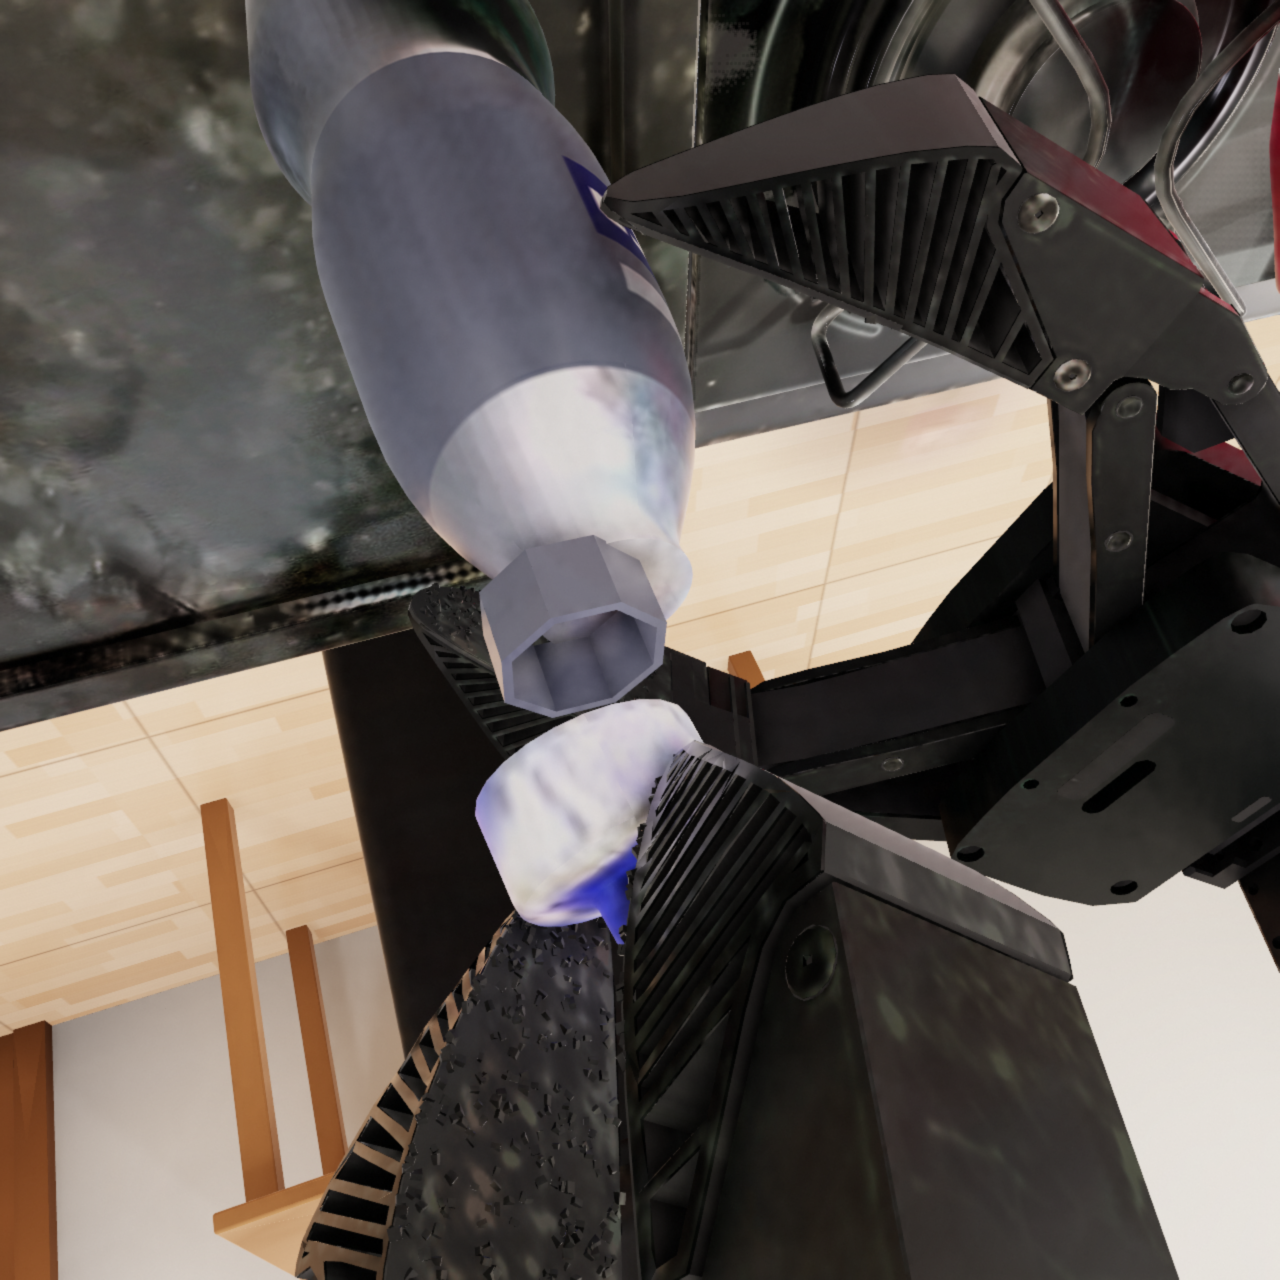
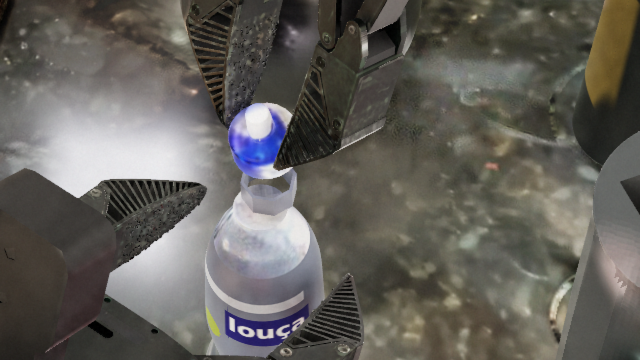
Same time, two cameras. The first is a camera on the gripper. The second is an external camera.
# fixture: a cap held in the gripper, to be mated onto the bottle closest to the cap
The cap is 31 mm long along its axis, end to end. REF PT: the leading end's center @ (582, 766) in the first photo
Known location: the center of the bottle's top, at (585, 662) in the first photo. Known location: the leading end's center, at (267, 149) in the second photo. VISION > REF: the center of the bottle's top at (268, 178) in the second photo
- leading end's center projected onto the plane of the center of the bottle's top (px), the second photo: (268, 168)
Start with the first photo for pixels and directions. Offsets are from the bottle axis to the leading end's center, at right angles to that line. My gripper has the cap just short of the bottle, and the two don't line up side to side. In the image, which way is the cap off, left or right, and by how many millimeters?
Left, 5 mm
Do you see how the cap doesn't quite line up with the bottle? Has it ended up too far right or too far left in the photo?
It's ended up too far left.
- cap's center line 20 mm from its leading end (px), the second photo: (260, 126)
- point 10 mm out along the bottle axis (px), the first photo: (607, 722)
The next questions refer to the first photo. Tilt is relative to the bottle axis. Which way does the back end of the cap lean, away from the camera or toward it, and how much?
Away from the camera, 6 degrees.
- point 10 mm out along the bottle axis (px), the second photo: (267, 165)
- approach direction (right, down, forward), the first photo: [-0.32, -0.76, 0.56]
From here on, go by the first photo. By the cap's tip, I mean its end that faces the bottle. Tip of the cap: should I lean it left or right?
Right.
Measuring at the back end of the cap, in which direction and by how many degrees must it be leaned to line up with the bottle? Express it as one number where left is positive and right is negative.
+6°
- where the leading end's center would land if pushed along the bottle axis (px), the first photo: (551, 676)
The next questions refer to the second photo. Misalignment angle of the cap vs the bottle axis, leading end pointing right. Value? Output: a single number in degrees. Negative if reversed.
+7
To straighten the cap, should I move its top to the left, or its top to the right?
Top to the right
